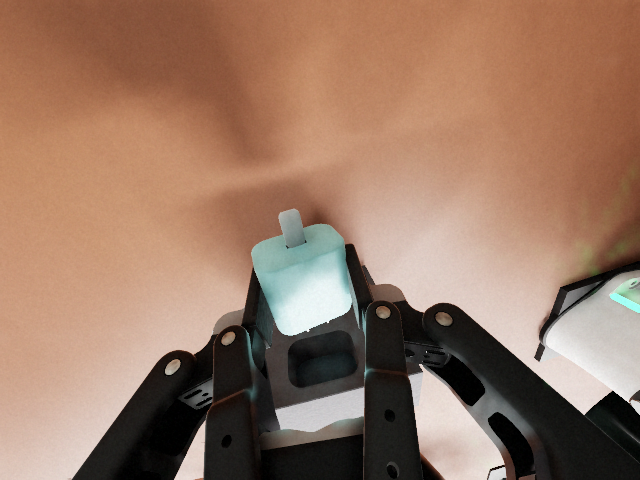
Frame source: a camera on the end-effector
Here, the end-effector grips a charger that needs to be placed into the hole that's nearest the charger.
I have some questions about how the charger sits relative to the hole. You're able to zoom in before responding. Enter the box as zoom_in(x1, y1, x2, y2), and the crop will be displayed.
zoom_in(120, 180, 420, 480)
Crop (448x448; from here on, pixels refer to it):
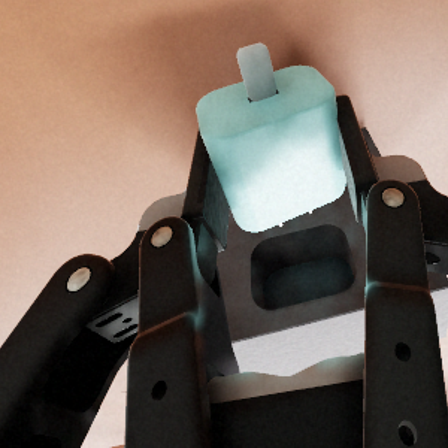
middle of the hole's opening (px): [301, 263]
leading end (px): [293, 214]
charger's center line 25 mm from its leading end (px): [282, 169]
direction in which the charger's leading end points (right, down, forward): [0.16, 0.85, 0.51]
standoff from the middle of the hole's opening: 32 mm
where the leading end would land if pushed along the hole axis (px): [306, 260]
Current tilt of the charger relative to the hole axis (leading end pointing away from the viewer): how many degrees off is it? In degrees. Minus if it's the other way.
-0.4
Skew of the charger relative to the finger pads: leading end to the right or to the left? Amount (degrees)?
left, 0.1°
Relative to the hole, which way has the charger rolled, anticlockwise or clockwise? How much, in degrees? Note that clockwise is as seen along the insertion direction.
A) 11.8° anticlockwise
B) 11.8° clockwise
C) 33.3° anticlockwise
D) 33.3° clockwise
A
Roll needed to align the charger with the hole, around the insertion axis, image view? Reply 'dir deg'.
cw 11.8
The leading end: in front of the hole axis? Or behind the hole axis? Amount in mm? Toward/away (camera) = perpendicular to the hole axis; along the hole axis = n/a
behind, 1 mm
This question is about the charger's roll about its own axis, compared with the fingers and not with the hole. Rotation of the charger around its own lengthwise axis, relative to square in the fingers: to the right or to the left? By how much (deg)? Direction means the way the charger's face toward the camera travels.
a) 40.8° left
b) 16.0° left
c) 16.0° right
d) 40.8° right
c
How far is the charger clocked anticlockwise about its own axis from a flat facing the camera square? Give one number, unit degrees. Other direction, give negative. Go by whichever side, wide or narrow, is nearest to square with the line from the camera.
7.7
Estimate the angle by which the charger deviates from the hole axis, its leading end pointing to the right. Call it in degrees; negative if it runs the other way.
-0.5
